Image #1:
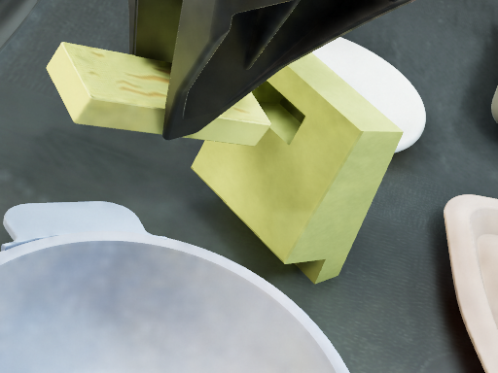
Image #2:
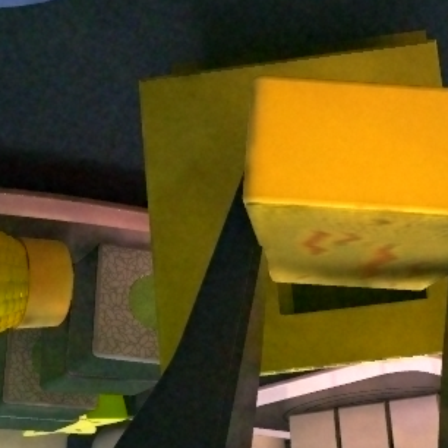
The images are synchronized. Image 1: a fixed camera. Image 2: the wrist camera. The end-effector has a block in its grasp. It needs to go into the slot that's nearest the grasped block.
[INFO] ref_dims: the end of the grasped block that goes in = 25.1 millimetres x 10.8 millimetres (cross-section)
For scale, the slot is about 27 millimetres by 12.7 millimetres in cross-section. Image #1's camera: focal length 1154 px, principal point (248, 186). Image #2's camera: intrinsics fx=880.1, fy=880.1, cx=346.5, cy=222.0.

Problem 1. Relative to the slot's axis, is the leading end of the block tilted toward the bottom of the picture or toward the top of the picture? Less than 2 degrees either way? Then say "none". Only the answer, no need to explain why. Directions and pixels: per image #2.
none

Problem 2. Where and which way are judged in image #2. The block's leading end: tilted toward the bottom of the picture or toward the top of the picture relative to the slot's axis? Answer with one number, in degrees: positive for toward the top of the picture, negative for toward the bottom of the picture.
1

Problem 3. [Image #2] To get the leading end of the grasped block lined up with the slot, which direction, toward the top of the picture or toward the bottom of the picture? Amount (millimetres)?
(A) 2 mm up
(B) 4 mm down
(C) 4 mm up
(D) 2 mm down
D

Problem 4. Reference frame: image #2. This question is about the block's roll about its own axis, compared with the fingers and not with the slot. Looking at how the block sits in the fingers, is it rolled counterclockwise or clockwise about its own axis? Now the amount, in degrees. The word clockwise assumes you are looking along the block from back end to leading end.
1 degree counterclockwise

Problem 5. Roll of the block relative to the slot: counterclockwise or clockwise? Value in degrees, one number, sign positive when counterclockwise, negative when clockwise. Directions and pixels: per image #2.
-10

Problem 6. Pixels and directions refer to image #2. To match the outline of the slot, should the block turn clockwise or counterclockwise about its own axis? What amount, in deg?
10 degrees counterclockwise

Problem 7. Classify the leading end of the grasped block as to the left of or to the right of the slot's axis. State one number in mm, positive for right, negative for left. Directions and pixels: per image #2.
1

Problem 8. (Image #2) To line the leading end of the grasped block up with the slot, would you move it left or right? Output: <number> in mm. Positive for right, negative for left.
-1

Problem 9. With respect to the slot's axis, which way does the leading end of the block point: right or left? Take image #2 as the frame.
Left

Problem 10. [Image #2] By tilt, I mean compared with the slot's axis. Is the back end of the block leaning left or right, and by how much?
Right, 7°
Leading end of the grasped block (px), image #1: (248, 110)
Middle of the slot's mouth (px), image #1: (273, 108)
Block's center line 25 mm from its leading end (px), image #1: (194, 102)
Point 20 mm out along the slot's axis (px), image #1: (235, 107)
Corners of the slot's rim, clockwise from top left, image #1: (258, 72), (305, 116), (289, 145), (242, 101)
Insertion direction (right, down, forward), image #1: [0.66, -0.03, 0.75]
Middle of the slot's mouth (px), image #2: (350, 272)
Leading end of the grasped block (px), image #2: (349, 254)
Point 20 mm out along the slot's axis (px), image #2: (341, 258)
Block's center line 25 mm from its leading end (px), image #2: (359, 233)
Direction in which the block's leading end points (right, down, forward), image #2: [-0.05, 0.15, 0.99]
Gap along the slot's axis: 12 mm
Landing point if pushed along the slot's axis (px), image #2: (353, 262)
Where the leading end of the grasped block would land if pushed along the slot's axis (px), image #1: (270, 111)

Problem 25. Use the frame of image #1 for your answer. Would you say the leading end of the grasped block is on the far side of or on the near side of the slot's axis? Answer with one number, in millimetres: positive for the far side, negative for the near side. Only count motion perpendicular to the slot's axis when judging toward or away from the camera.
2

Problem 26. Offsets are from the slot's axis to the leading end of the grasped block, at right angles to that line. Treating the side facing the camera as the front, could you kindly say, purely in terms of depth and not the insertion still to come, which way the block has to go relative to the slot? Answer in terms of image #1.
Toward the front

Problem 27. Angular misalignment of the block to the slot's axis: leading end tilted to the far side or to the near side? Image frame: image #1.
Near side

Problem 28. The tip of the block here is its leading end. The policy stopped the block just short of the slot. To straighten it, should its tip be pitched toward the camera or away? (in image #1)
Its tip should be pitched away from the camera.
